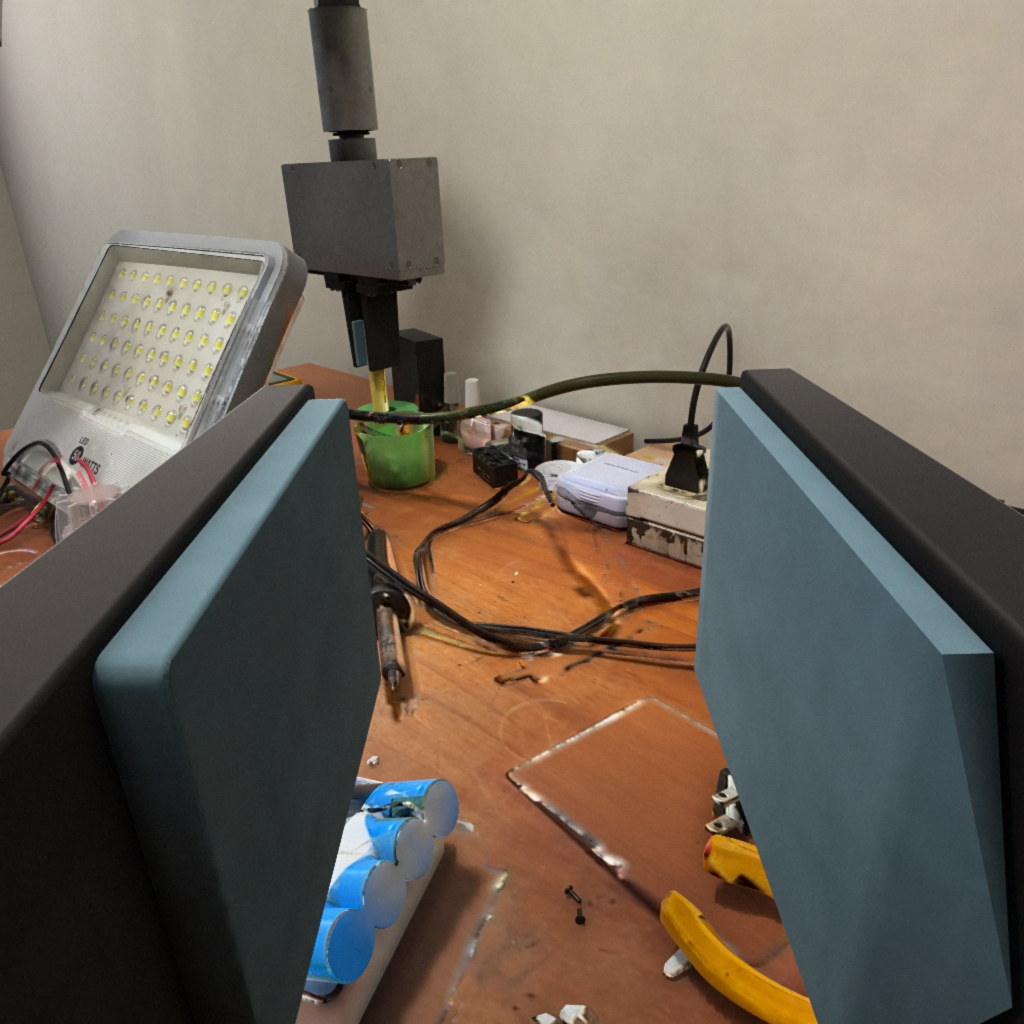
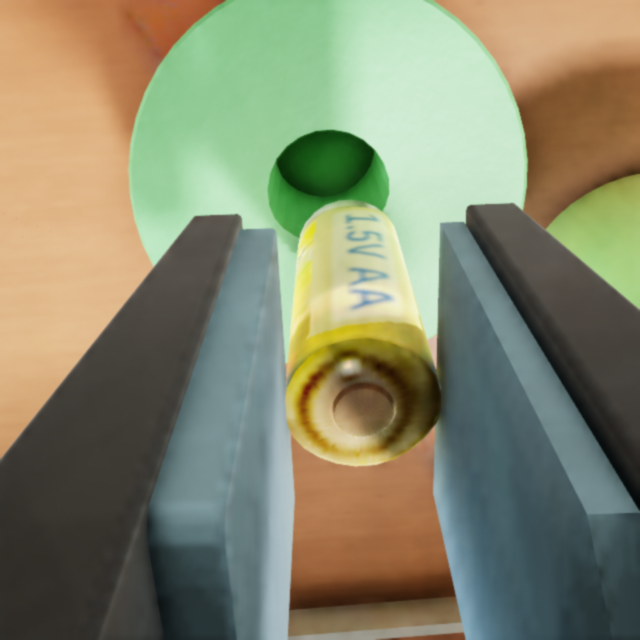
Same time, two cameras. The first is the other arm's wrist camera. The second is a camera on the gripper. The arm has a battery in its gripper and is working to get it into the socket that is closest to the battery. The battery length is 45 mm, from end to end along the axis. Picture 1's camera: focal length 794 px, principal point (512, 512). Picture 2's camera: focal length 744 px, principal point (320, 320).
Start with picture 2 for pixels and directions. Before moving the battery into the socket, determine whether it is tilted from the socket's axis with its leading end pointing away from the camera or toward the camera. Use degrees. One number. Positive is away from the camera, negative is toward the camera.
-1

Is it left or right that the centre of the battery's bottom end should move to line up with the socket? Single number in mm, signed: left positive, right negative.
1.7

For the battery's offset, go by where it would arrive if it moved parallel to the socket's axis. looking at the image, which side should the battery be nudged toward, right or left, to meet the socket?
left

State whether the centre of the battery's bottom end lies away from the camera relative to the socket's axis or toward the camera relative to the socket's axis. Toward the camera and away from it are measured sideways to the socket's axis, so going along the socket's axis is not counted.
Away

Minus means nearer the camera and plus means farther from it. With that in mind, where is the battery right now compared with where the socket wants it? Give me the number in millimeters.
+8.0 mm

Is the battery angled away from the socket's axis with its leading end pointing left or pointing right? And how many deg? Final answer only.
1° right

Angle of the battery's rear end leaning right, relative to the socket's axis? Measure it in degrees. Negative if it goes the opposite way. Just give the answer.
-1

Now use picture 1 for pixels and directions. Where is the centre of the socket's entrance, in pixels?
(386, 409)

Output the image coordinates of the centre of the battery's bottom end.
(381, 410)

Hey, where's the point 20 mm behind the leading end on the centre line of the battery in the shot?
(378, 388)

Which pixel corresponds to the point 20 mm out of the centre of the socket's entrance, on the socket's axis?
(384, 387)

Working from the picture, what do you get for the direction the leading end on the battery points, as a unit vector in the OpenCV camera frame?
[0.04, 0.91, 0.41]

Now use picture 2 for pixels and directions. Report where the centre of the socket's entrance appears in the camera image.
(328, 191)

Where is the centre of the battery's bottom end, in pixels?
(348, 246)

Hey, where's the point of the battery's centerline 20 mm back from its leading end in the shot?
(353, 301)

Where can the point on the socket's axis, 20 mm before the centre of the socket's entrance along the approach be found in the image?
(332, 233)

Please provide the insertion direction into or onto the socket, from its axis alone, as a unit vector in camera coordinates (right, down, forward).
[-0.01, -0.40, 0.92]

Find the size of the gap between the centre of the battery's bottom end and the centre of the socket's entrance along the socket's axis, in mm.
1.3

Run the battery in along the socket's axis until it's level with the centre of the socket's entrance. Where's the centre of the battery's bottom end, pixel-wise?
(347, 243)

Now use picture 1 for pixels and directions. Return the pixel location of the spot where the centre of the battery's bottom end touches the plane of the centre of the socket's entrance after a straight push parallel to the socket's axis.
(381, 412)
